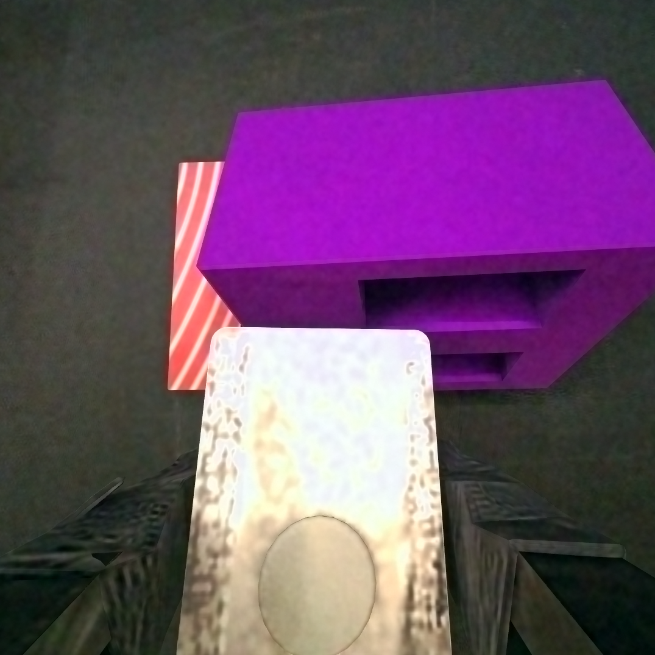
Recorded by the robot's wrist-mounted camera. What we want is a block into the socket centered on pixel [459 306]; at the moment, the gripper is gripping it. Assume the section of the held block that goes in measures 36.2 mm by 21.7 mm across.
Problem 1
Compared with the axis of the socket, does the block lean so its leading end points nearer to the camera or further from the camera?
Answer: Nearer
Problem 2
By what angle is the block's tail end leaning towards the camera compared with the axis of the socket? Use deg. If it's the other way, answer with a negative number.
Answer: -15
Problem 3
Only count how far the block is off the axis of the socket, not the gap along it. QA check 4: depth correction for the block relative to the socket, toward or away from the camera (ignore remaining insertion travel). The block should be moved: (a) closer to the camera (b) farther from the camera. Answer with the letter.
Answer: a
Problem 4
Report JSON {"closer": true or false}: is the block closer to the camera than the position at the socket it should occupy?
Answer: {"closer": false}
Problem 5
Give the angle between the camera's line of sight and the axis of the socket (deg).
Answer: 63°
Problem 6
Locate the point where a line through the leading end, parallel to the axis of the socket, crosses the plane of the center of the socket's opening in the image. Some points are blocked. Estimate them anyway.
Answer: (323, 317)
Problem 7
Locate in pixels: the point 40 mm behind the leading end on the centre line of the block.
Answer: (316, 589)
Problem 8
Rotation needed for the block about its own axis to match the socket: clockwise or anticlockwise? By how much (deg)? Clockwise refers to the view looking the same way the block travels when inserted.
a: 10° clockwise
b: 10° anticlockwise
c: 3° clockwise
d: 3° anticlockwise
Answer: b
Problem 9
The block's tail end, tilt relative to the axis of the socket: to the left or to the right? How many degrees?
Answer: Left, 2°
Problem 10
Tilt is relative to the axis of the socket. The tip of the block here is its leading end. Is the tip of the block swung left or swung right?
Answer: It's swung right.
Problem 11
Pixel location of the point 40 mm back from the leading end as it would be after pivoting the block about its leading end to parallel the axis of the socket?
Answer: (309, 614)
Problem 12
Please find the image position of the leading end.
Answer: (322, 337)
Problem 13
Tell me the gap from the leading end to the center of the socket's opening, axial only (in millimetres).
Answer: 4 mm
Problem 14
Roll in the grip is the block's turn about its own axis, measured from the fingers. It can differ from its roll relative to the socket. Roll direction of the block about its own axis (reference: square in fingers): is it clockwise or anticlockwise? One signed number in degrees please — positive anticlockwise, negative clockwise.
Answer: -1
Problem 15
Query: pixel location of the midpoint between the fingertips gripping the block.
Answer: (321, 456)
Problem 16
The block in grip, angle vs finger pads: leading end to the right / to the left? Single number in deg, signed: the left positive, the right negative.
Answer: 0
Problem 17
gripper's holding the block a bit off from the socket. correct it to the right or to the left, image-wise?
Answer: to the right
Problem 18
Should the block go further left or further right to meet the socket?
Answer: right
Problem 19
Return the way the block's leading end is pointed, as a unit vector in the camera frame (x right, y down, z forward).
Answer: [0.01, -0.95, 0.33]
